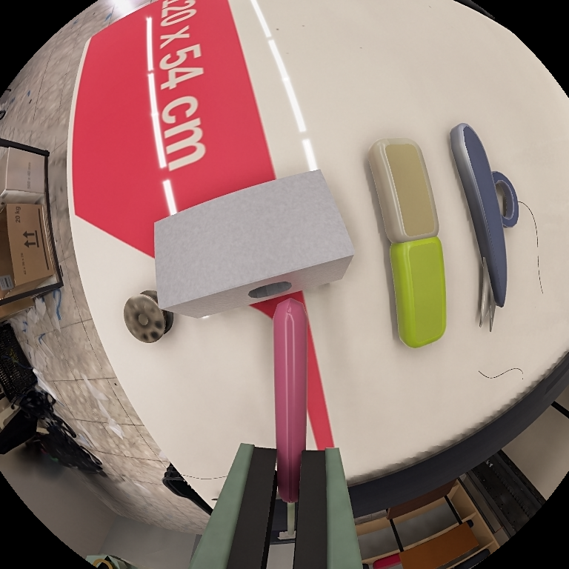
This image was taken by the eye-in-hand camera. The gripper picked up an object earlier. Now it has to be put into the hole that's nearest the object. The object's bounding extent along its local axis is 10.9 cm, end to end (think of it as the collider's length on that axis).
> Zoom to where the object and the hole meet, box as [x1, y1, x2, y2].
[190, 240, 400, 450]
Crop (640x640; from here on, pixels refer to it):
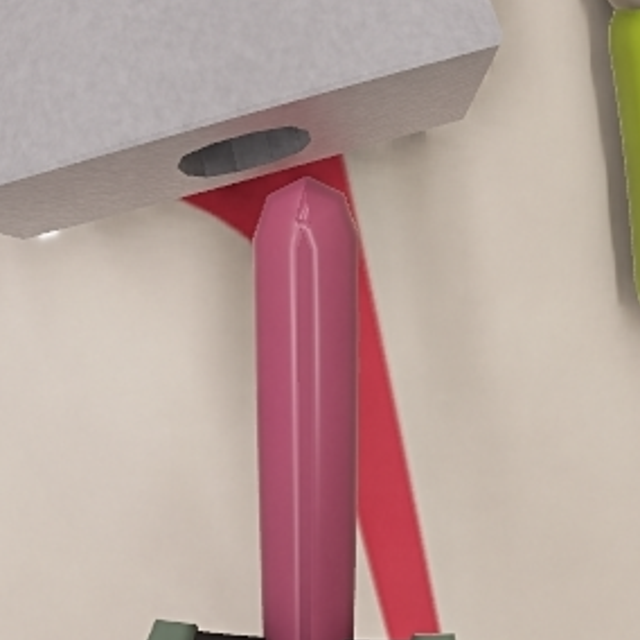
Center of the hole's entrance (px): [245, 153]
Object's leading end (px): [306, 176]
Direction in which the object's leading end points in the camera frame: [-0.01, -1.00, 0.04]
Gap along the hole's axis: 7 mm
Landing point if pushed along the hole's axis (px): [288, 110]
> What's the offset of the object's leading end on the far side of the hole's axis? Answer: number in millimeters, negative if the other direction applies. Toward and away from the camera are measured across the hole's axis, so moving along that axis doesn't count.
-12
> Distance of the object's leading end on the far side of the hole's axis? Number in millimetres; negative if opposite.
-12
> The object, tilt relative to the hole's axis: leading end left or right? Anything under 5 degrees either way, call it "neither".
Right
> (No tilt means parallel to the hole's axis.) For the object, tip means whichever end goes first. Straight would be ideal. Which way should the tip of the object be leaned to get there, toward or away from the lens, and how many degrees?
Away from the lens, 13°
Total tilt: 19 degrees
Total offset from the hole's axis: 13 mm
